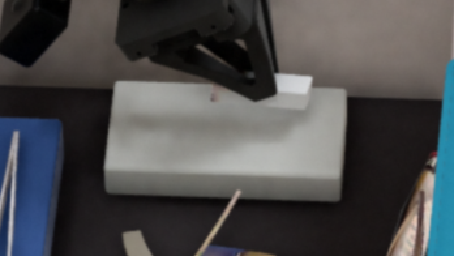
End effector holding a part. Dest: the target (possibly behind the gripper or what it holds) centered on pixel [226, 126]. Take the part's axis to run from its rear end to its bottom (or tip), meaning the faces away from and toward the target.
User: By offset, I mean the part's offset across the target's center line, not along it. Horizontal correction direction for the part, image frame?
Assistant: left
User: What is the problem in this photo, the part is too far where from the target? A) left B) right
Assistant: B
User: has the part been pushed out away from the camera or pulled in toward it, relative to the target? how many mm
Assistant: pushed out away from the camera, 2.9 mm
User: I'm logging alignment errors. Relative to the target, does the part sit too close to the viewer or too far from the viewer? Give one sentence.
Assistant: It sits too far from the viewer.
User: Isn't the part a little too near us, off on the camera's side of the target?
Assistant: No
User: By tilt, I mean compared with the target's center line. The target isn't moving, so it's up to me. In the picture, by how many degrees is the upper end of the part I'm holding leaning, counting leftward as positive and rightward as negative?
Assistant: -4°
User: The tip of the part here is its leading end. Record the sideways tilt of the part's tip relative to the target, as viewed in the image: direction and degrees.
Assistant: Left, 4°
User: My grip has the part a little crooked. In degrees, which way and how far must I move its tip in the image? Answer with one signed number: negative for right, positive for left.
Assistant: -4°
